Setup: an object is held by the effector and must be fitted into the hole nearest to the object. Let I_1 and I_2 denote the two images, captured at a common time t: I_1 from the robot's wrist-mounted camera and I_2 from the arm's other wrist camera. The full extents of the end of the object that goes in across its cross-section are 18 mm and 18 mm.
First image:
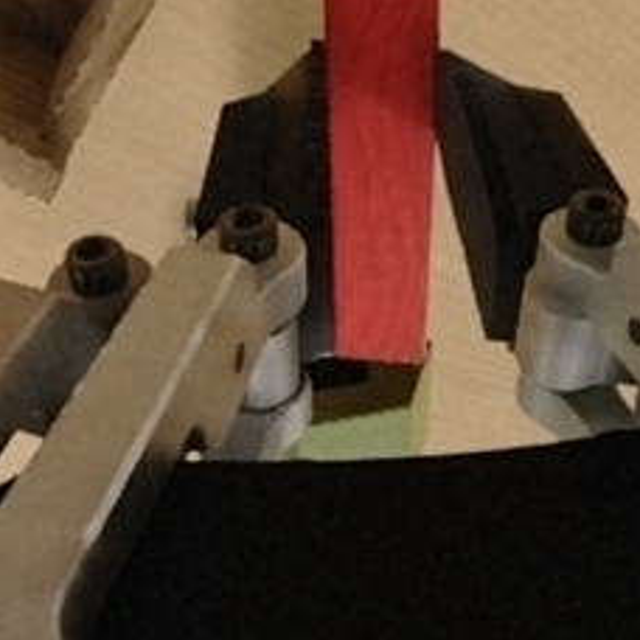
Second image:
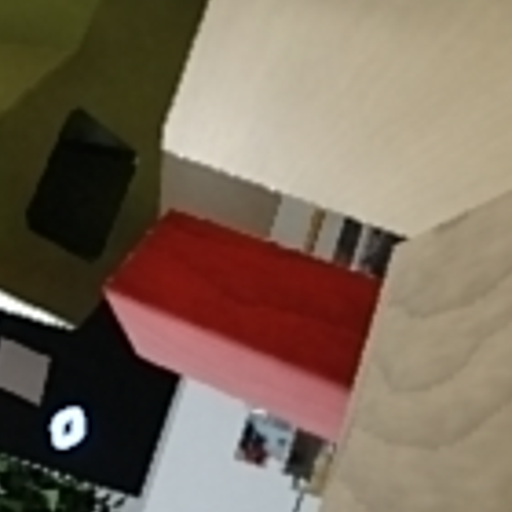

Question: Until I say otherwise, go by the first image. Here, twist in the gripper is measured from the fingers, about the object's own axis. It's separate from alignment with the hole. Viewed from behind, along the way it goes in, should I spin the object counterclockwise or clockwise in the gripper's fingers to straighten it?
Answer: counterclockwise
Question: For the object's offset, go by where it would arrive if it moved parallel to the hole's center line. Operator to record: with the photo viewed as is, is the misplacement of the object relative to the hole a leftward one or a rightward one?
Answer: Rightward
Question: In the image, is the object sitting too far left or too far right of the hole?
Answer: Right
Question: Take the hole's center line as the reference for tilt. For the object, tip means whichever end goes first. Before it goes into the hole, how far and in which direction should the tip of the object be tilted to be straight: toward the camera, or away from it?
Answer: 6° toward the camera
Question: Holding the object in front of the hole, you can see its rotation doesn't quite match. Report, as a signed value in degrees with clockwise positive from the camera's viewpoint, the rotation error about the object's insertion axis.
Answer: +22 degrees
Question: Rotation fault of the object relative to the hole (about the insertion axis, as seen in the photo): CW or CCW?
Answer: CW
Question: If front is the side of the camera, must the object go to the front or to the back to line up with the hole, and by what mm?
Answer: To the back, 7.5 mm.
